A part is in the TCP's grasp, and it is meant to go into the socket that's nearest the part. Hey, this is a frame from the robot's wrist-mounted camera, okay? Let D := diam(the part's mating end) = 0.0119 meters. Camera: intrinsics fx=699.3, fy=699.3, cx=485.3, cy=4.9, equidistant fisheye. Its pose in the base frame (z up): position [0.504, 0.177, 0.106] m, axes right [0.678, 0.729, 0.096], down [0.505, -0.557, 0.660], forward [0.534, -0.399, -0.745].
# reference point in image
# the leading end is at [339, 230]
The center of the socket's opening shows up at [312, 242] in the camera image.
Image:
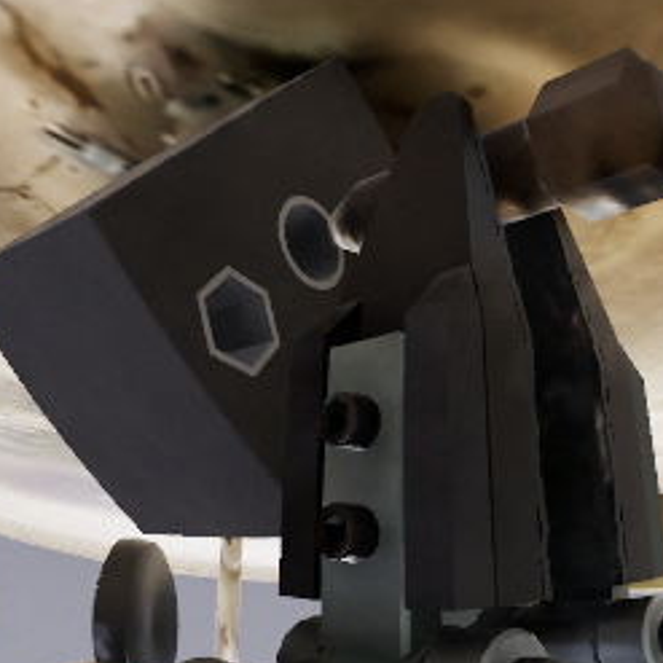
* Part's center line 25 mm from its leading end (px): [469, 187]
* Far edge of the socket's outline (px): [334, 234]
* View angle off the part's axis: 45°
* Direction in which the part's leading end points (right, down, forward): [-0.80, 0.41, 0.45]
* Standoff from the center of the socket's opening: 10.5 mm
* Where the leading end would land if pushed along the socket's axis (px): [290, 249]
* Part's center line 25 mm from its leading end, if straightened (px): [481, 174]
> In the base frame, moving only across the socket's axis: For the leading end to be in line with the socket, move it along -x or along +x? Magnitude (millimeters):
5.0 mm +x
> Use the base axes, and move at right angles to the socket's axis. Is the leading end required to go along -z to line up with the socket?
Yes
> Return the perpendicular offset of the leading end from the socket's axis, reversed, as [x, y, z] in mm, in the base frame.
[5.0, -1.1, -3.7]
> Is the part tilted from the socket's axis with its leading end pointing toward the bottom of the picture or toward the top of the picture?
Up
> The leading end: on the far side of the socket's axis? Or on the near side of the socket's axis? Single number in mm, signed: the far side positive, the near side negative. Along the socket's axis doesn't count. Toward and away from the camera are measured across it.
-6.4
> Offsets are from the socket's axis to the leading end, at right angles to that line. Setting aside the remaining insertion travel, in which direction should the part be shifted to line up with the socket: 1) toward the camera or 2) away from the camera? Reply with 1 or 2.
2
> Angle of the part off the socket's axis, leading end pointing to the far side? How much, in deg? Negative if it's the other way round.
+10
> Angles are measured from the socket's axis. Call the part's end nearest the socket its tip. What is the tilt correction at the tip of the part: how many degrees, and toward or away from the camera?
10° toward the camera
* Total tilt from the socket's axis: 11°
